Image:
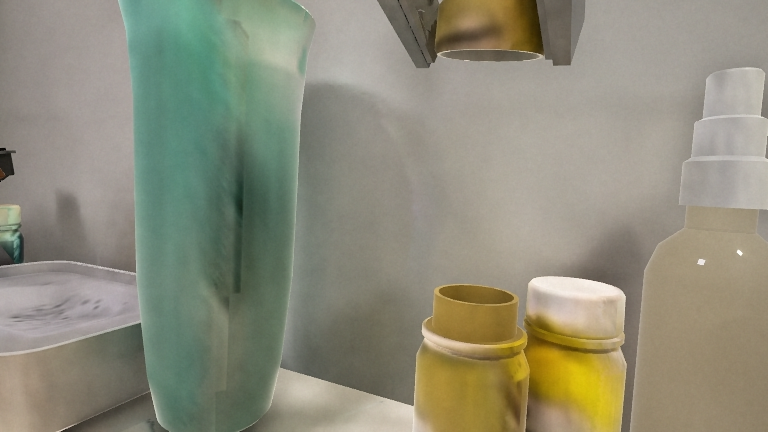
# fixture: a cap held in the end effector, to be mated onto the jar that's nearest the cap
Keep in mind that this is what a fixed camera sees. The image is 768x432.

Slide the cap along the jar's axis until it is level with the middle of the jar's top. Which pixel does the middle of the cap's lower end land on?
(473, 298)
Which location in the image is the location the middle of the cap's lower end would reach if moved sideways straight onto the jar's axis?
(490, 61)
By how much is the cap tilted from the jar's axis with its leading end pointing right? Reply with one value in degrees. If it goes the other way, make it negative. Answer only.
-2.3
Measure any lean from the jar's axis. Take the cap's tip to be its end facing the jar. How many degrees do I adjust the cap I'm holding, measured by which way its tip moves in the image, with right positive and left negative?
2.3°
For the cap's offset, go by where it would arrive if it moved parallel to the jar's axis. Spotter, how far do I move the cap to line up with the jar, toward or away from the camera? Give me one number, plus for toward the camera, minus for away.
-5.6 mm
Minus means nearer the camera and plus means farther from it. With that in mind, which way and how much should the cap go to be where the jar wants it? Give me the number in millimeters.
+5.6 mm
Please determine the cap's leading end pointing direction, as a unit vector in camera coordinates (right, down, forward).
[-0.04, 0.97, 0.25]
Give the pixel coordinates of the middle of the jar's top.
(475, 293)
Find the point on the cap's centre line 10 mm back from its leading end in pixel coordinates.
(492, 19)
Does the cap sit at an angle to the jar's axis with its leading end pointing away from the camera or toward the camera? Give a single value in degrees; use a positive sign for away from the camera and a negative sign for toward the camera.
10.2
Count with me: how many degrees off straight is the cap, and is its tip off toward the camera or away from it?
10.2 degrees, away from the camera.
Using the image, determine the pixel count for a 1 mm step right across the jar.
3.2
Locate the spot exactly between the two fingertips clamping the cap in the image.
(493, 43)
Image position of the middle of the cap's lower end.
(488, 56)
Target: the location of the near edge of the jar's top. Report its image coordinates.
(475, 304)
